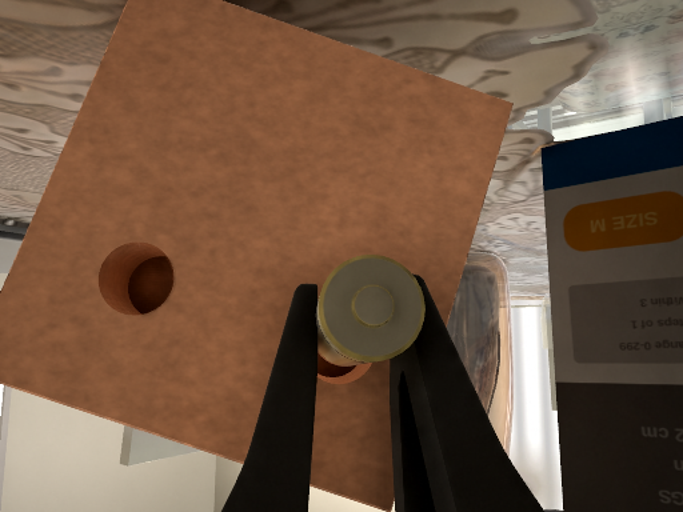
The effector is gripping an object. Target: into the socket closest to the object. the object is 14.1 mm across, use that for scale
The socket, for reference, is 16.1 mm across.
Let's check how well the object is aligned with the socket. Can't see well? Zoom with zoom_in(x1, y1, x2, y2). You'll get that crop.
zoom_in(290, 250, 450, 410)
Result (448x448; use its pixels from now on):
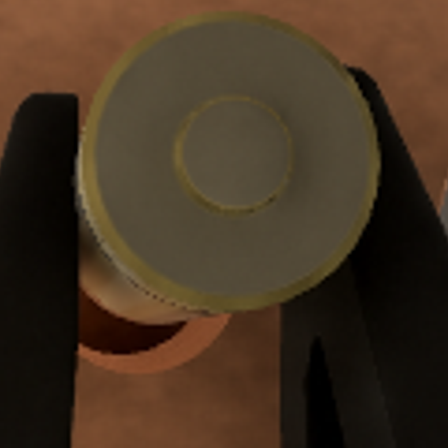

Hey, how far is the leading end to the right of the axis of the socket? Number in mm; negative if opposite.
1

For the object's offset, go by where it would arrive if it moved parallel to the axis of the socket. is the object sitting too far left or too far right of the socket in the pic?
too far right

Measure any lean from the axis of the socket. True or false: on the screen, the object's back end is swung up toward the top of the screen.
True

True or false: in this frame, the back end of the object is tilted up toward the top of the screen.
True

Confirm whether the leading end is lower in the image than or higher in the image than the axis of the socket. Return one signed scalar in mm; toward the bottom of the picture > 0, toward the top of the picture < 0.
-3

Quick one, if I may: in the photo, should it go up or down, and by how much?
Down, 3 mm
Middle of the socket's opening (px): (139, 269)
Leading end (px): (154, 230)
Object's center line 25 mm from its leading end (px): (185, 200)
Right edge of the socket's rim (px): (240, 269)
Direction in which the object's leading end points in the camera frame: [-0.07, 0.20, 0.98]

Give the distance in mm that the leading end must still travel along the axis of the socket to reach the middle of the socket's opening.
Unclear when looking along the axis: about 0 to 8 mm. A look from the side would settle it.
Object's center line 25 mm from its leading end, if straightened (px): (188, 226)
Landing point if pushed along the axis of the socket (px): (150, 230)
